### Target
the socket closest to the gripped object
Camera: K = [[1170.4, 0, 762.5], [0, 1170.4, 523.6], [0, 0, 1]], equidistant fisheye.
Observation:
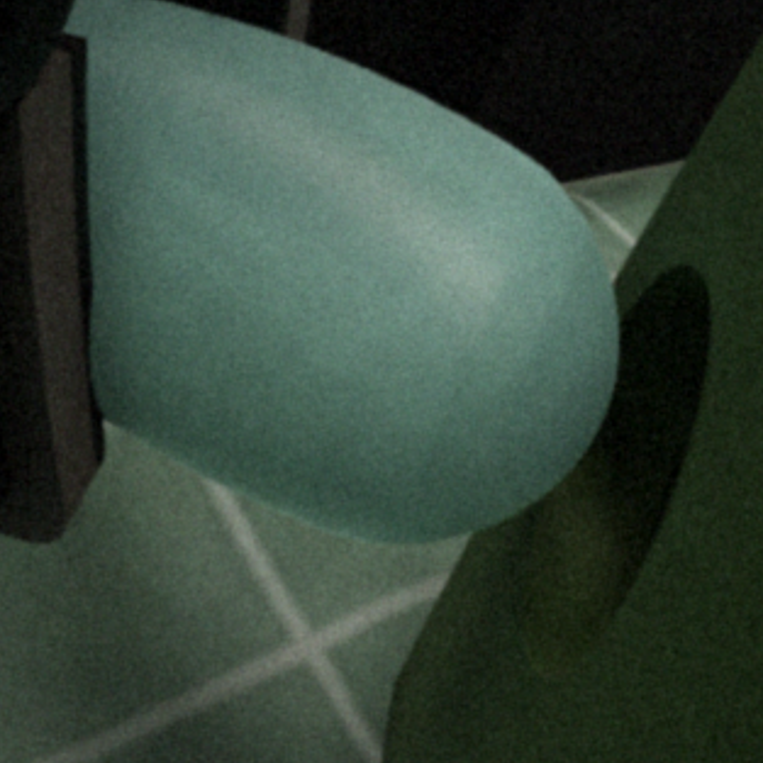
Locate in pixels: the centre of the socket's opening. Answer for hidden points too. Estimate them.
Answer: (606, 466)

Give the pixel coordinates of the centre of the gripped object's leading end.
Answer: (596, 426)

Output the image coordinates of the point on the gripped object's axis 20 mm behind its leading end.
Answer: (358, 306)

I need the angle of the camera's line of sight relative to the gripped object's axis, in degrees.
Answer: 80

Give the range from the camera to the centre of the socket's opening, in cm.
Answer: 8.6 cm

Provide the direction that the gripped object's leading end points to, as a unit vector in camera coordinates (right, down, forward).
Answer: [0.84, 0.42, 0.33]

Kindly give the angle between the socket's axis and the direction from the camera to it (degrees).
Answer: 74

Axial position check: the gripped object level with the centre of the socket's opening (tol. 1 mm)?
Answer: yes

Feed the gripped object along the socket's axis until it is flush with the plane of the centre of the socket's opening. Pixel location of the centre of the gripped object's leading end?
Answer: (607, 430)

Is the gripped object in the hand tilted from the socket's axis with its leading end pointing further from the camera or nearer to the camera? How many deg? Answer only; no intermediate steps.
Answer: 4° nearer

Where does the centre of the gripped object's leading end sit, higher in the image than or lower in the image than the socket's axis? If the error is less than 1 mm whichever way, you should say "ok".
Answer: higher

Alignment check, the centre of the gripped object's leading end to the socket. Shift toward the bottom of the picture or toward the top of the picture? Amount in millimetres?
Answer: 2.5 mm down

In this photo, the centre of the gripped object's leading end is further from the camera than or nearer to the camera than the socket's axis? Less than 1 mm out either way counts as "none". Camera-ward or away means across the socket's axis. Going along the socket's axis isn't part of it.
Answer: further

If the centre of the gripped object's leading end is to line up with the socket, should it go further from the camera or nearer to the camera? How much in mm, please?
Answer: 3.3 mm nearer

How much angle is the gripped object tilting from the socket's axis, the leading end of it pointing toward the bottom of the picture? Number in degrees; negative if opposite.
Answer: +6
